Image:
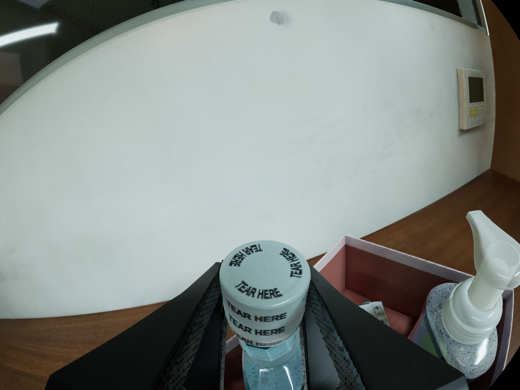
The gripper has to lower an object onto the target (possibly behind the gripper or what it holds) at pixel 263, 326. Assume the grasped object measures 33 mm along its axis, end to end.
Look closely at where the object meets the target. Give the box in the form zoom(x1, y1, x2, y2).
zoom(190, 220, 350, 380)
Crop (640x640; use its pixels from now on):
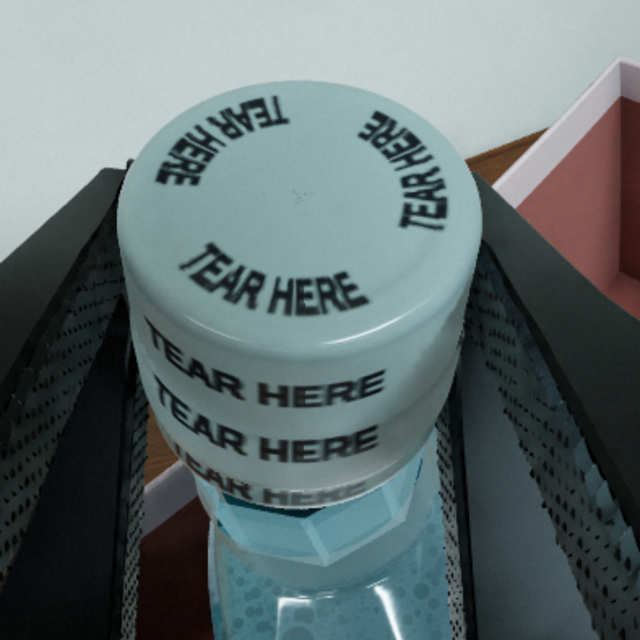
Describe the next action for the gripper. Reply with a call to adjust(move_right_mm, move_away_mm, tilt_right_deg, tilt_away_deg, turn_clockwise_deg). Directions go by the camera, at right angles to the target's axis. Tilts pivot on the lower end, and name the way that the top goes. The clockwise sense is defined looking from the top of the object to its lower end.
adjust(-2.2, -2.9, -11, 8, 0)
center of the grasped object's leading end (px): (296, 382)
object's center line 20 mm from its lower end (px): (298, 280)
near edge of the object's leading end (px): (347, 504)
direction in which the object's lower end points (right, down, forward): [0.01, 0.86, 0.51]
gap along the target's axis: 4.0 mm
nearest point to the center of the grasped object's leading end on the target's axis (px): (286, 409)
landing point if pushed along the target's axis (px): (304, 400)
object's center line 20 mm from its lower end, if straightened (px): (251, 271)
